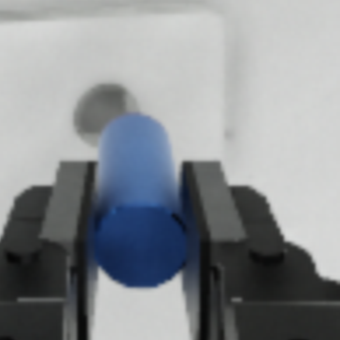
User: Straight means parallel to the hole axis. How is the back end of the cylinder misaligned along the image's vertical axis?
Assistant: Tilted down
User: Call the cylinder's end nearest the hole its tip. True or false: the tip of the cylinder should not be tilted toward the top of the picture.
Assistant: True
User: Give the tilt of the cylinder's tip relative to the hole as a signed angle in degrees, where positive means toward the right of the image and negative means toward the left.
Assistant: +15.1°
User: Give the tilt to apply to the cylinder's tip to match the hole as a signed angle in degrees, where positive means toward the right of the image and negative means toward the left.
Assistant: -15.1°
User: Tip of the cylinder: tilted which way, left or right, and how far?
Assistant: 15.1° to the right
